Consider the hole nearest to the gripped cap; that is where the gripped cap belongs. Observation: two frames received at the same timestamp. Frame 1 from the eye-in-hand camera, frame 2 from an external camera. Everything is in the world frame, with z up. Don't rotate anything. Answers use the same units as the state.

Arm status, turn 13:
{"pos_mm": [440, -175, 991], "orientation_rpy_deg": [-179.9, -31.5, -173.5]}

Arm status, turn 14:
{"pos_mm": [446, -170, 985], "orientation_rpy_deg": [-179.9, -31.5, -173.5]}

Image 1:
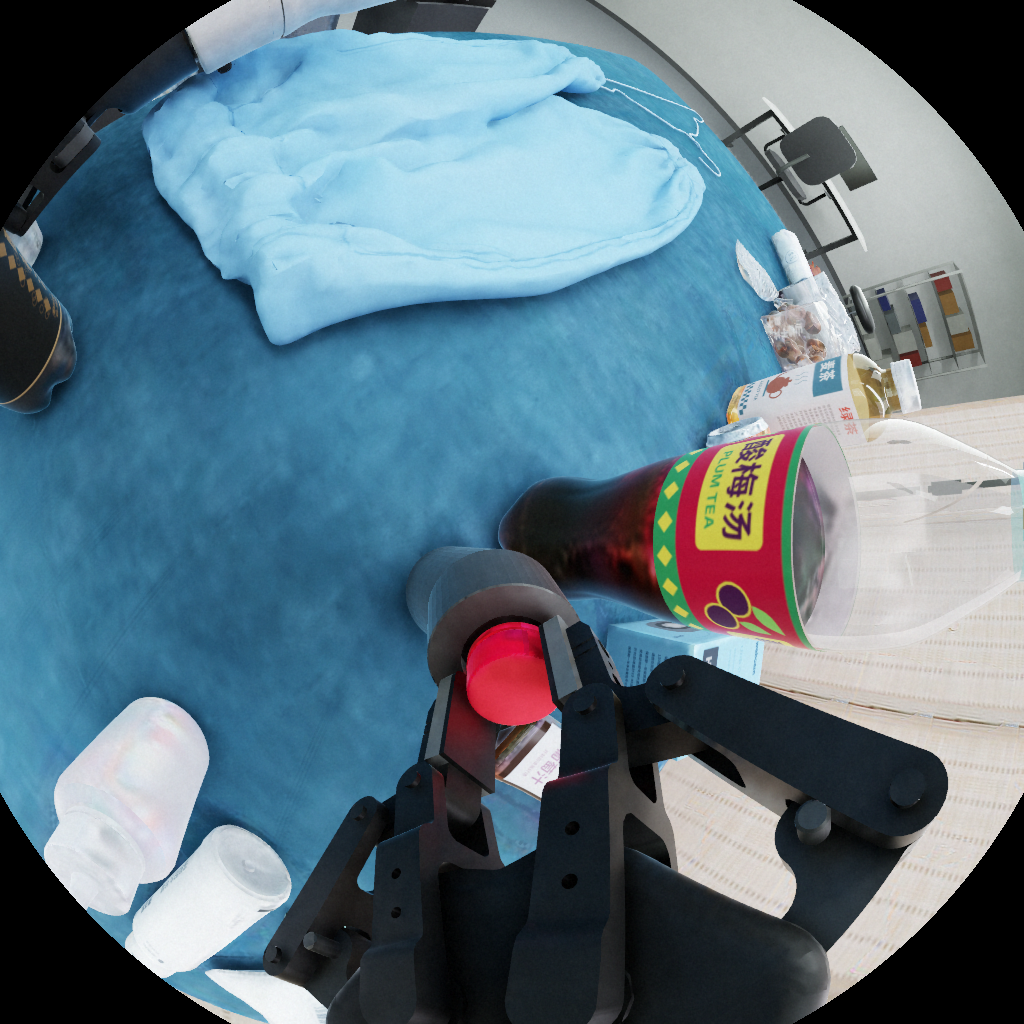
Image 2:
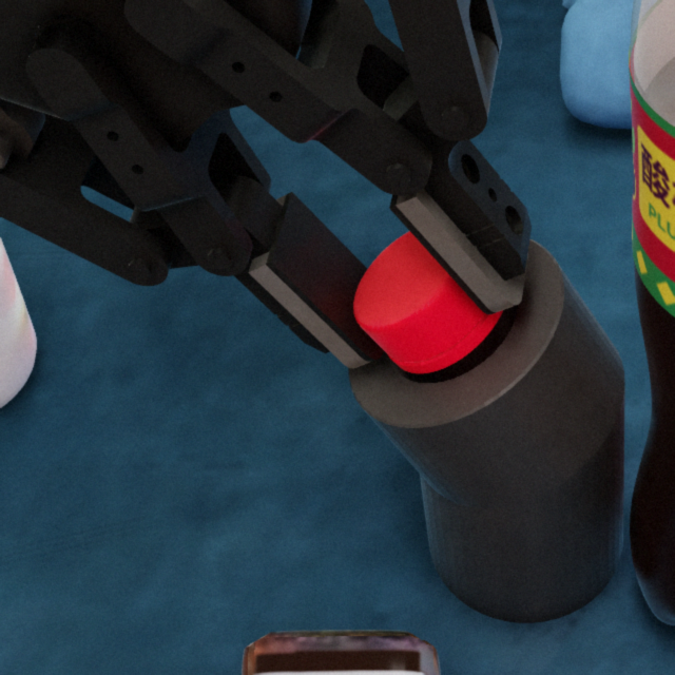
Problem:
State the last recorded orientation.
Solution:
[-179.9, -31.5, -173.5]
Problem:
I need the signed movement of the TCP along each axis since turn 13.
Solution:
[6, 5, -6]
